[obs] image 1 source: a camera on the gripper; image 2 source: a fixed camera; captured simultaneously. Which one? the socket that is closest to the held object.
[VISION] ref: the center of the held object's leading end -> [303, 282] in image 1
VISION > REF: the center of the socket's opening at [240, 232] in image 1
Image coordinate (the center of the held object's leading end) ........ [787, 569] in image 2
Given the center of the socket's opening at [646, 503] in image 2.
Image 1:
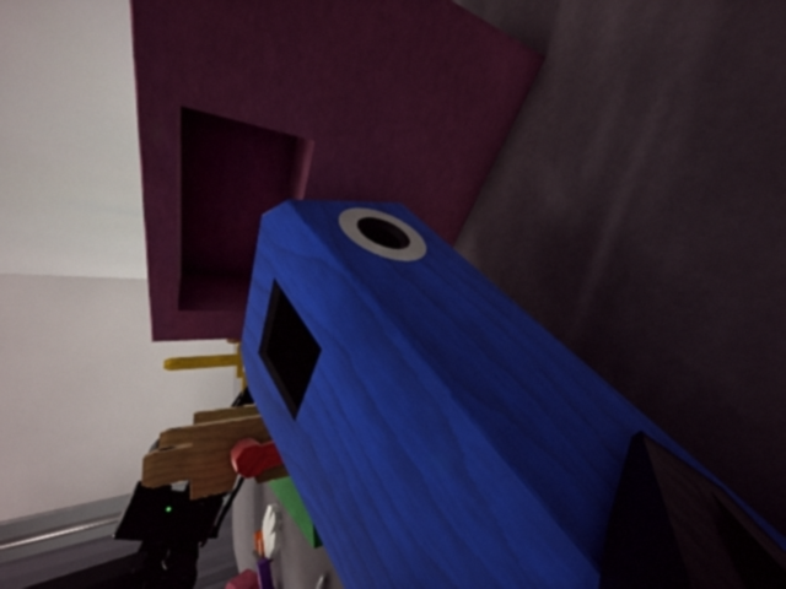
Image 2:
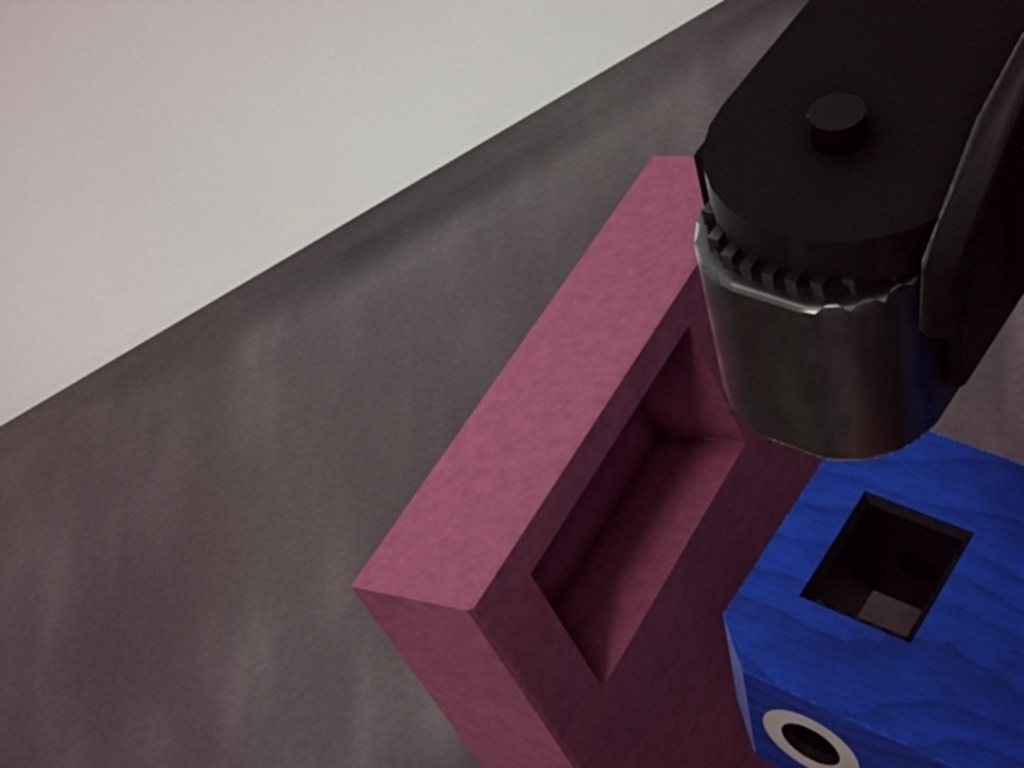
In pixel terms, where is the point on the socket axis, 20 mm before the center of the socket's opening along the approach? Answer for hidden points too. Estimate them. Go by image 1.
[246, 272]

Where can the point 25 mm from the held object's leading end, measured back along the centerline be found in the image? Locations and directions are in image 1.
[355, 354]

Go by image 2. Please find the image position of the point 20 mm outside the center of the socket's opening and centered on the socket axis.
[743, 516]

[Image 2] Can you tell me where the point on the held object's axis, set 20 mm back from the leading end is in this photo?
[894, 614]

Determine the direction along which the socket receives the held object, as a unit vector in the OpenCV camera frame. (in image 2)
[-0.77, -0.07, 0.64]

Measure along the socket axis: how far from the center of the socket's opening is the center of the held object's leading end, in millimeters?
23.6 mm

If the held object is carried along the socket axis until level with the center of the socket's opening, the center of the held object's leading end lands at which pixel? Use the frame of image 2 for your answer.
[673, 551]

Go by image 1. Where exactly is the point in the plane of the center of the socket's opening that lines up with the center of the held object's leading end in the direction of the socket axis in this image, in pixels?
[288, 237]

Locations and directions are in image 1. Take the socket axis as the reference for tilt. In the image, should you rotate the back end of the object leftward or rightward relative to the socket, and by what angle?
Leftward, 14°

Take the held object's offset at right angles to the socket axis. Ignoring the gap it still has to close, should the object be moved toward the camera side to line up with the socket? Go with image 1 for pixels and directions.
Yes

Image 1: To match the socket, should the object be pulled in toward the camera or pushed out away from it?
Pulled in

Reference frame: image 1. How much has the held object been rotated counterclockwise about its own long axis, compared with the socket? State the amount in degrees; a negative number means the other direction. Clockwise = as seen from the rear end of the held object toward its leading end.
0

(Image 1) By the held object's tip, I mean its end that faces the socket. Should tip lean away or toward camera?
away

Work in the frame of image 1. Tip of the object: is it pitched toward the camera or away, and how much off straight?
Toward, 10°
